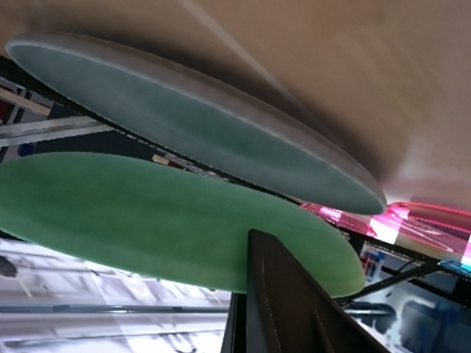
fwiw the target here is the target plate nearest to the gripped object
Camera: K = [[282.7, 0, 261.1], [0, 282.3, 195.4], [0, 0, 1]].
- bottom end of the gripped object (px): (208, 178)
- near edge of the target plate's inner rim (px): (231, 115)
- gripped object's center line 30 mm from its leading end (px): (198, 215)
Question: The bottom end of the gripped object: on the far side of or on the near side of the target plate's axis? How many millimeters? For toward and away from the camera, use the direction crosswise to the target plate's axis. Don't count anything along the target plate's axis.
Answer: Hard to tell from this view: probably between 13.0 mm to the near side and 16.0 mm to the far side. I'd look again from closer, or from another side.
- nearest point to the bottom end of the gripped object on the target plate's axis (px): (206, 178)
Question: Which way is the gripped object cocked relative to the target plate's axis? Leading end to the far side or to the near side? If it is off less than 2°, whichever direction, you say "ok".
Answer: ok
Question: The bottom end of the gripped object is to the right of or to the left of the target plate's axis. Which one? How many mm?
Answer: right, 1.2 mm
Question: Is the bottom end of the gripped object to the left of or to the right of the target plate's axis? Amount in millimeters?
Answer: right, 1.2 mm
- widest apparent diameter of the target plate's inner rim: 402 px
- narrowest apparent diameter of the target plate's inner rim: 55 px
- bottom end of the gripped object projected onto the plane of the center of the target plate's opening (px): (217, 155)
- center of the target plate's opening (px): (216, 155)
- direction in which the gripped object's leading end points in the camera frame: [0.26, -0.97, 0.01]
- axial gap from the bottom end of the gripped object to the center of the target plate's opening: 19.6 mm
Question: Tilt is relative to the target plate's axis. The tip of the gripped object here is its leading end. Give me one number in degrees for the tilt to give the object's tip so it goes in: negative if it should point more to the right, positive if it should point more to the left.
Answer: -7°
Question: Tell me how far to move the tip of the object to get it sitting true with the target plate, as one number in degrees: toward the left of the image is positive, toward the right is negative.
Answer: -7°
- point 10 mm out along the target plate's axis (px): (211, 167)
